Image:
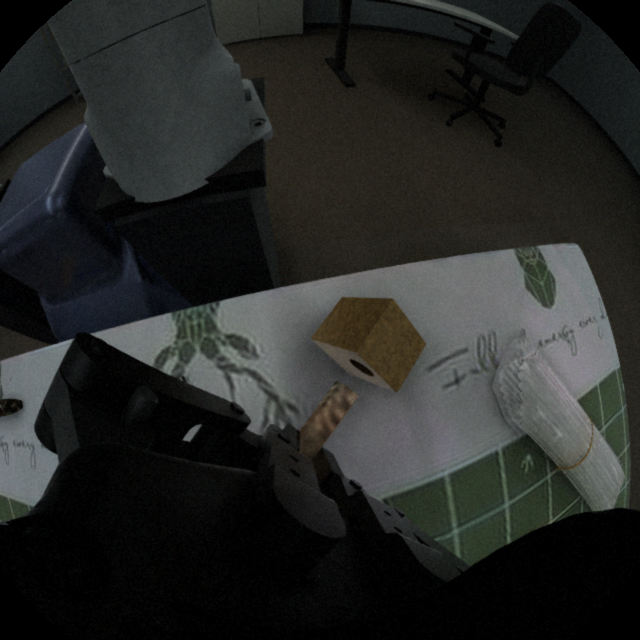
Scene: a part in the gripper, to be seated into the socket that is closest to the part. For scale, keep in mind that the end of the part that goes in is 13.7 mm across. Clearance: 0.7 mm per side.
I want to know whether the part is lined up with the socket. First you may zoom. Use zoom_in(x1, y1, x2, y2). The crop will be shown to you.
zoom_in(260, 320, 420, 480)
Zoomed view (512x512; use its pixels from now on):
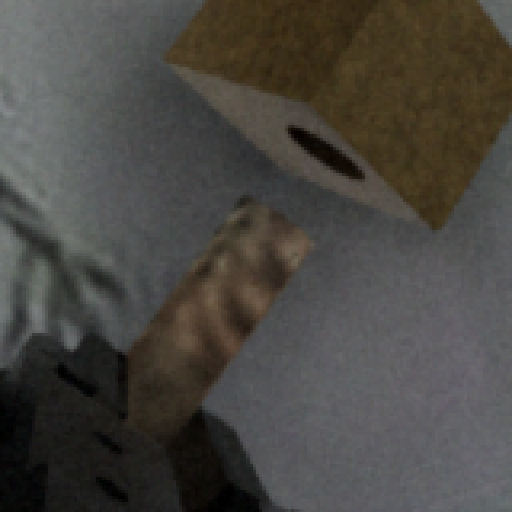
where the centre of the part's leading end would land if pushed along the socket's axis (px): (326, 150)
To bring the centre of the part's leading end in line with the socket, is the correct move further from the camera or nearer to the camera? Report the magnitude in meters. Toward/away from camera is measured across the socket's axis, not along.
Unclear from this view: probably between 0.0060 m nearer and 0.0050 m further. I'd look again from closer, or from another side.
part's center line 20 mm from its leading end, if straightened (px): (202, 324)
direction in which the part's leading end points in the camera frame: [0.59, -0.77, 0.27]
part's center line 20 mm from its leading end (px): (203, 324)
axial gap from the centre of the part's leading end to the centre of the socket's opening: 0.0132 m
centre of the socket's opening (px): (325, 153)
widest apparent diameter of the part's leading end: 88 px
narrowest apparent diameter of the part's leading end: 11 px
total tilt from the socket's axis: 0 degrees
